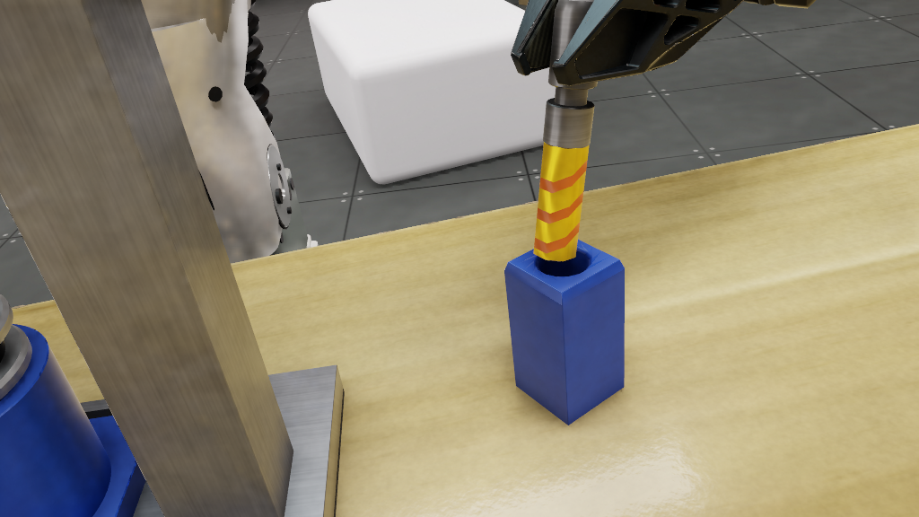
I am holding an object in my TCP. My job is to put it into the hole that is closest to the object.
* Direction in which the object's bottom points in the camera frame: [-0.04, 0.90, 0.42]
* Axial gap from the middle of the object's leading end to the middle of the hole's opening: 0.0041 m
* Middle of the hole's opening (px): [563, 260]
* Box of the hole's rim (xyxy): [536, 246, 590, 275]
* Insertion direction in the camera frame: [0.12, 0.84, 0.53]
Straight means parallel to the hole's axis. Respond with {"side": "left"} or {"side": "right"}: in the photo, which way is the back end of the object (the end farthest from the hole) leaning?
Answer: {"side": "right"}
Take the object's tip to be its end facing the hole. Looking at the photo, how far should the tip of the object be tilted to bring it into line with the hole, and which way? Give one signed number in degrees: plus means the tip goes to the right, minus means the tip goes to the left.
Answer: 8.4°
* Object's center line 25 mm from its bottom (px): [563, 165]
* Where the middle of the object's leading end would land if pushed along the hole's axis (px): [555, 265]
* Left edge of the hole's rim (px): [536, 261]
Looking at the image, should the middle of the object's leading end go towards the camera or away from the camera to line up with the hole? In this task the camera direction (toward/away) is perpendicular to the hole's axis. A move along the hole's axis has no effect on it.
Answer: Away
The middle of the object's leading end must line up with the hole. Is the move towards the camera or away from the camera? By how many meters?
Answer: 0.0021 m away
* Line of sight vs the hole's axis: 57.2 degrees
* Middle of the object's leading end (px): [554, 252]
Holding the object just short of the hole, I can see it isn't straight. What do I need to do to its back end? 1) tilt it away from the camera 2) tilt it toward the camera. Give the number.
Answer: 2
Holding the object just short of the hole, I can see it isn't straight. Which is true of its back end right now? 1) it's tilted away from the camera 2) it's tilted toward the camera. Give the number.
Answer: 1
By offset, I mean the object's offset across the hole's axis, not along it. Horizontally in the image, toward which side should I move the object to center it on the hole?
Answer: The right.
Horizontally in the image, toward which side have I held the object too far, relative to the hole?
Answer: The left.
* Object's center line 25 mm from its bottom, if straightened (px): [549, 169]
